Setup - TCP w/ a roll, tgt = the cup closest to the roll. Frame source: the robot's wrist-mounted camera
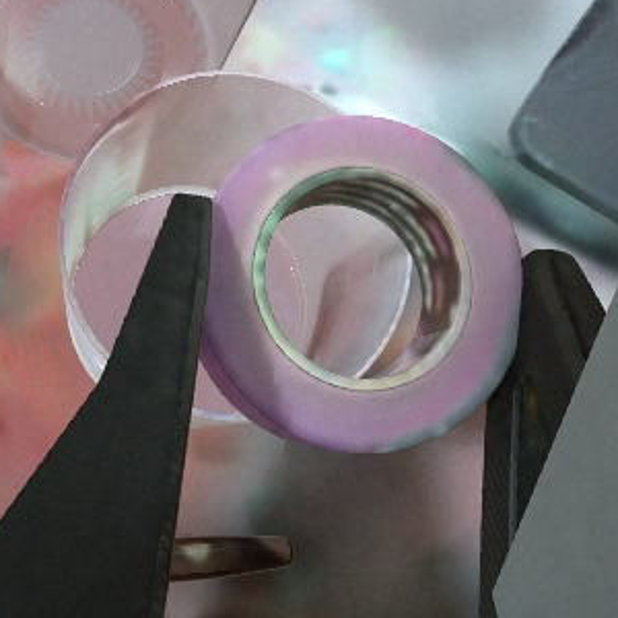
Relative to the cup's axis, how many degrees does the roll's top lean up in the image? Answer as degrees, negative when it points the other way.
-5

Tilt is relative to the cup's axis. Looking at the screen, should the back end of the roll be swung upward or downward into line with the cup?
upward

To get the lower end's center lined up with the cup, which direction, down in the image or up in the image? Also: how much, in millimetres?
10.4 mm up

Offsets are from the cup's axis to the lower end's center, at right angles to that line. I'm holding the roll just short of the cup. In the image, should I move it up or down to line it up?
up

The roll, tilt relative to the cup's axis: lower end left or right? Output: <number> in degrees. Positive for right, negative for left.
4

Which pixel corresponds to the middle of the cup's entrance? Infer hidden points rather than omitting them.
(240, 235)

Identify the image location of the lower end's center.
(334, 292)

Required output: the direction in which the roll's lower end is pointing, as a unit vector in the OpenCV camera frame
[-0.10, 0.27, 0.96]

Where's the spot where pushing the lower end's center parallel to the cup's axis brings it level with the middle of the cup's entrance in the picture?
(315, 306)
